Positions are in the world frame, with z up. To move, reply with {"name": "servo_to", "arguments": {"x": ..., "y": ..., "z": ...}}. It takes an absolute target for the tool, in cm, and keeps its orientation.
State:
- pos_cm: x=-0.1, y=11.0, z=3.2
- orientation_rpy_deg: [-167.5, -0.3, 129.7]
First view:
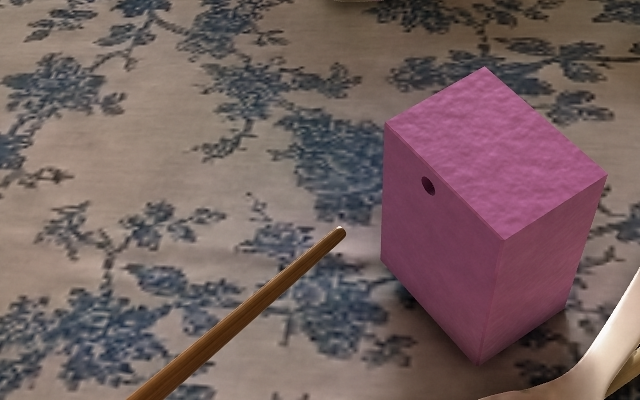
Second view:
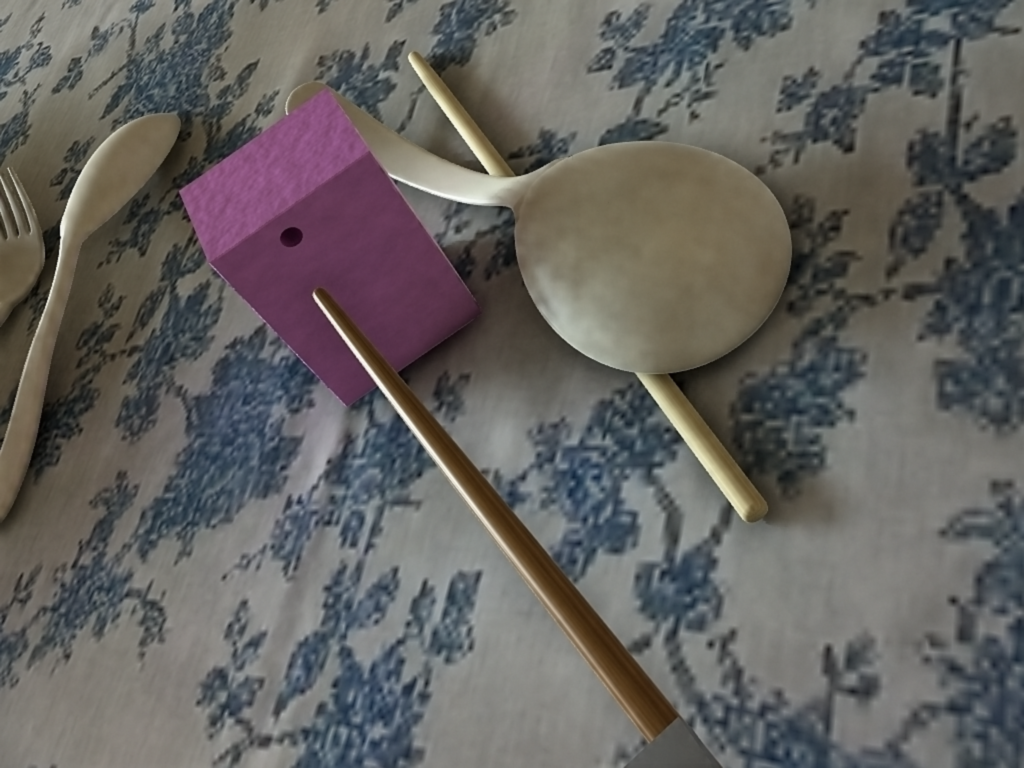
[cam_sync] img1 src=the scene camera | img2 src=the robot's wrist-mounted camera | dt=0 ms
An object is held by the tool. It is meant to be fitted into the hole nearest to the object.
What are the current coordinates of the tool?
x=-0.1, y=11.0, z=3.2
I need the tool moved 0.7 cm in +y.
{"name": "servo_to", "arguments": {"x": -0.1, "y": 11.7, "z": 3.2}}
